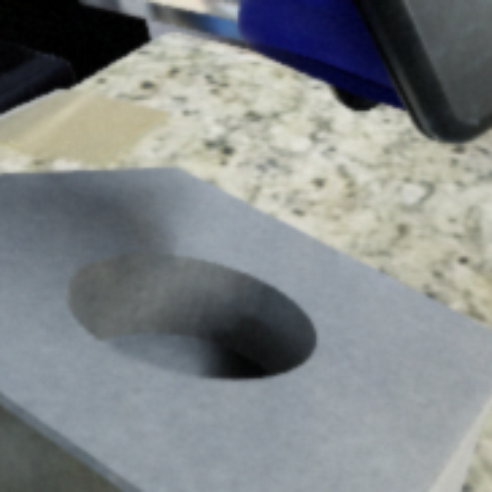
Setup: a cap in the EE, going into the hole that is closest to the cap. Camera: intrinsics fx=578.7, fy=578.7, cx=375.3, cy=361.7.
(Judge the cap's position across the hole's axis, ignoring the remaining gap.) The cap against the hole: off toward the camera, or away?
away
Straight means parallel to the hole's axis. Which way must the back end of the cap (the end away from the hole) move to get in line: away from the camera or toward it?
Toward it
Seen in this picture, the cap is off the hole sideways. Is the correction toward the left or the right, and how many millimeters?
Toward the left, 11.0 mm
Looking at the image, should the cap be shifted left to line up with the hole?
Yes
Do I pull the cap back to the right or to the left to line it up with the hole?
left
